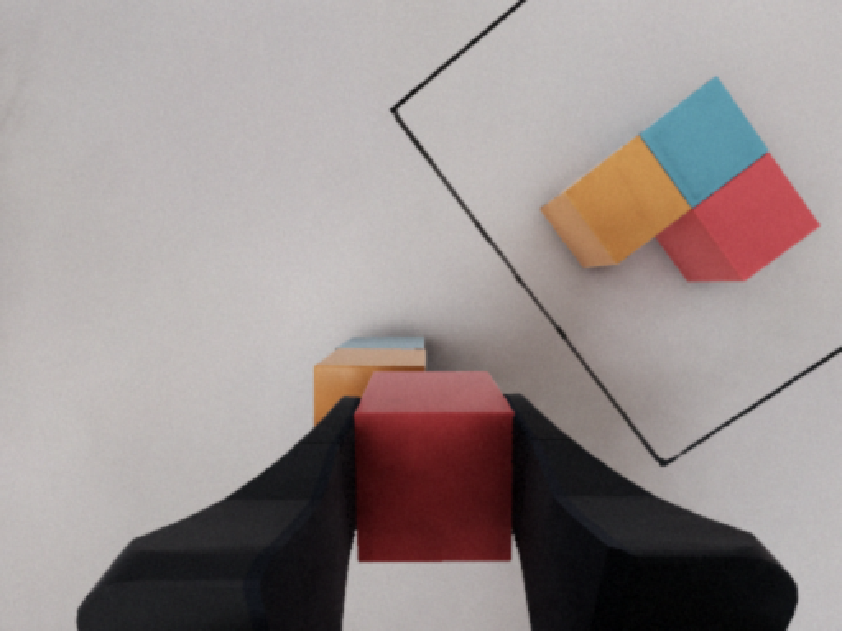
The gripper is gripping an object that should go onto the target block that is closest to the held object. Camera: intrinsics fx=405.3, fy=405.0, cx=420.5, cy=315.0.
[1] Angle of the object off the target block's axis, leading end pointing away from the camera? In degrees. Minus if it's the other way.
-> -3
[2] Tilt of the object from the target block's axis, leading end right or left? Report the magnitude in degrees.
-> 1 deg left
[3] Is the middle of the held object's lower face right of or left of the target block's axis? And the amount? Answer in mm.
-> 21.9 mm right
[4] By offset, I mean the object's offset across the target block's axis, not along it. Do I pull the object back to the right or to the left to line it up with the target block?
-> left
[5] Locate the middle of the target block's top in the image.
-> (369, 420)
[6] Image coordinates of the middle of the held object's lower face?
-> (431, 427)
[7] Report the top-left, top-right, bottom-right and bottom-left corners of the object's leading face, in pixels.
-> (372, 371), (489, 370), (487, 480), (375, 481)
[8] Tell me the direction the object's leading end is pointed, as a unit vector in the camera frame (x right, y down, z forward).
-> [0.00, -0.12, 0.99]
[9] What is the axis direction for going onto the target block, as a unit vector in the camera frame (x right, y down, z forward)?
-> [0.02, -0.08, 1.00]
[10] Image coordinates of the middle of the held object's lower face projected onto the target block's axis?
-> (367, 424)
